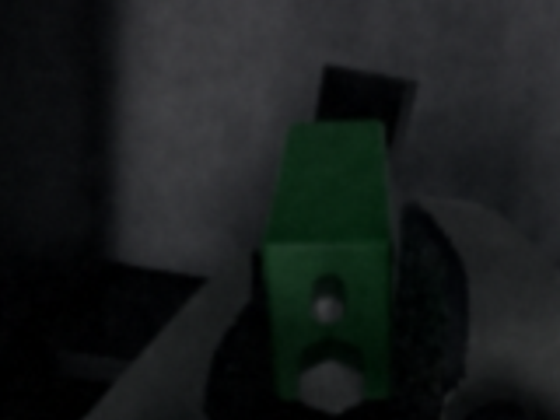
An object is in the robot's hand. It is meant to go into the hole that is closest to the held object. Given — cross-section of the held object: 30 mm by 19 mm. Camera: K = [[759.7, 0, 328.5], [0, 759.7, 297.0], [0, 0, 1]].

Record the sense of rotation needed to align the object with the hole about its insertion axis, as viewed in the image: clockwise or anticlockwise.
clockwise

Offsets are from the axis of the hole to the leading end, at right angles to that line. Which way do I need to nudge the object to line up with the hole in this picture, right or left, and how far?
Right, 3.7 mm

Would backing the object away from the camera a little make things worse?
Yes
